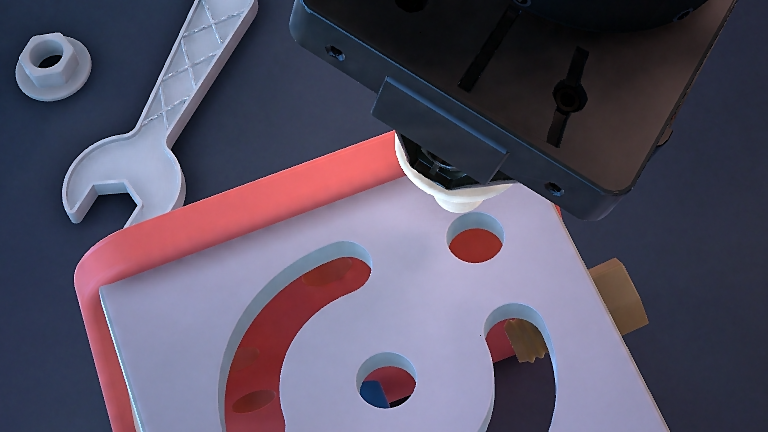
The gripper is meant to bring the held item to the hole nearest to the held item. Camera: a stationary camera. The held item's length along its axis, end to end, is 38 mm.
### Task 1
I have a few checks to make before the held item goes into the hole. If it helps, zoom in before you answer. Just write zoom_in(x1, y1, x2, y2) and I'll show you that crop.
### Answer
zoom_in(360, 130, 520, 290)
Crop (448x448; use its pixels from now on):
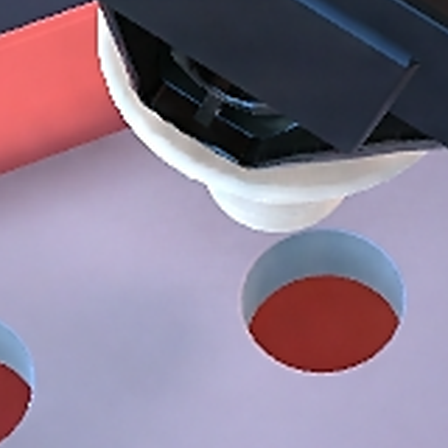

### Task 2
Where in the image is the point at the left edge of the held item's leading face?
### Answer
(206, 179)

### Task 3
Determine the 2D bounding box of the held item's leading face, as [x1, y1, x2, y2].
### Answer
[206, 115, 346, 238]

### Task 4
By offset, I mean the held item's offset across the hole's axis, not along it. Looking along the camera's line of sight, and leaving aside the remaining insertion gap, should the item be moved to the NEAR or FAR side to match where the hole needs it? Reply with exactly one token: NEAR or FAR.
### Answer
NEAR

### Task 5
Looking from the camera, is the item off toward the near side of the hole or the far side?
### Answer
Far side

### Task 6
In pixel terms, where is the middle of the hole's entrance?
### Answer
(322, 300)

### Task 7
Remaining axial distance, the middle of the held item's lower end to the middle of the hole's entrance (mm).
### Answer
18.2 mm

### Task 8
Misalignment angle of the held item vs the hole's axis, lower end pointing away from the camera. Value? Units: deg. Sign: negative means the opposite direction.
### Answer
2

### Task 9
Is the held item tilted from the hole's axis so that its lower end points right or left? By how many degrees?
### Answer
5° left

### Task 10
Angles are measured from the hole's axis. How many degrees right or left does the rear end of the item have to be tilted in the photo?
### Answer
5° left.

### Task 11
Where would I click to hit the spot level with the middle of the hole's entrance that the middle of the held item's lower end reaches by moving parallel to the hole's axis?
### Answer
(284, 270)

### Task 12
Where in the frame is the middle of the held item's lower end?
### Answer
(276, 176)
